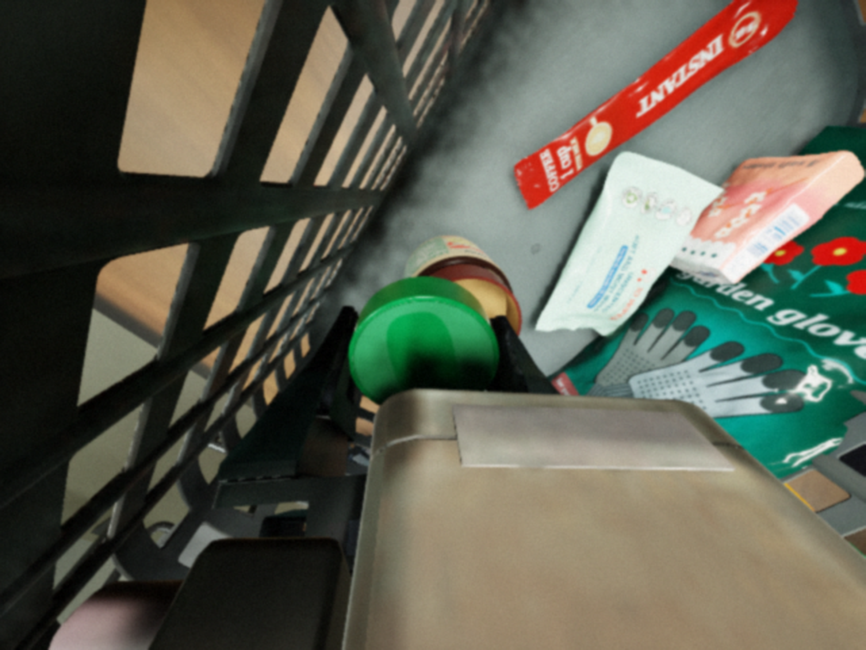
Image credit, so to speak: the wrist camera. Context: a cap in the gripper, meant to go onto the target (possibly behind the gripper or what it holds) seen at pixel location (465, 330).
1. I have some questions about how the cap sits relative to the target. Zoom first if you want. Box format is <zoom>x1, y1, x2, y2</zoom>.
<zoom>280, 120, 640, 480</zoom>
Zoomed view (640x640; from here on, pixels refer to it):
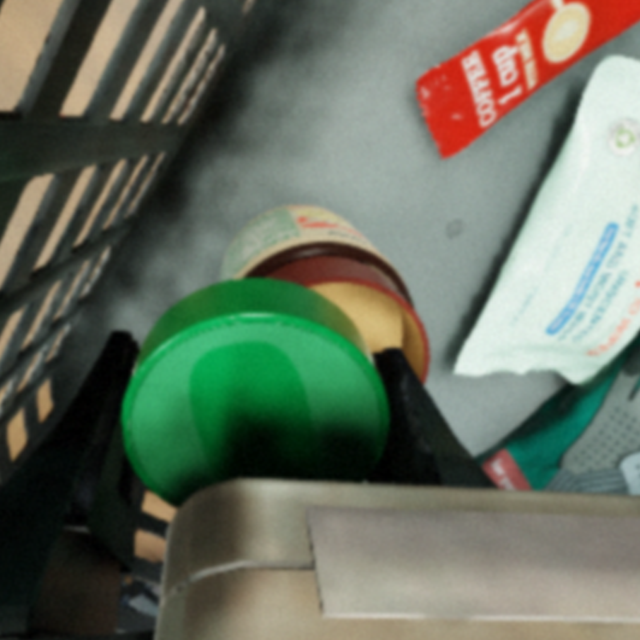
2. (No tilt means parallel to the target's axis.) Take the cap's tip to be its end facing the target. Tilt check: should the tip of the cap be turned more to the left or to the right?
left
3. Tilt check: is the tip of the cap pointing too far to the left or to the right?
right
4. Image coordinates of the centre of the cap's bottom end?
[255, 390]
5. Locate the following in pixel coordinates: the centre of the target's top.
[329, 374]
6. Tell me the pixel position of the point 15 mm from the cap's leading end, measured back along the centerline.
[256, 422]
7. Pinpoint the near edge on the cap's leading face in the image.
[224, 280]
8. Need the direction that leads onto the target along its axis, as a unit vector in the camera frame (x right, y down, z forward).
[-0.08, -0.49, 0.87]
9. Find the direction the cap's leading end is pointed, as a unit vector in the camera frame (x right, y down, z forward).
[-0.05, -0.50, 0.86]
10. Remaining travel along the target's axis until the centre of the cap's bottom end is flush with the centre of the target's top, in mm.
2.8 mm
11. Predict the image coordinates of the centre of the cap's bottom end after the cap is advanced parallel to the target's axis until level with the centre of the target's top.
[255, 385]
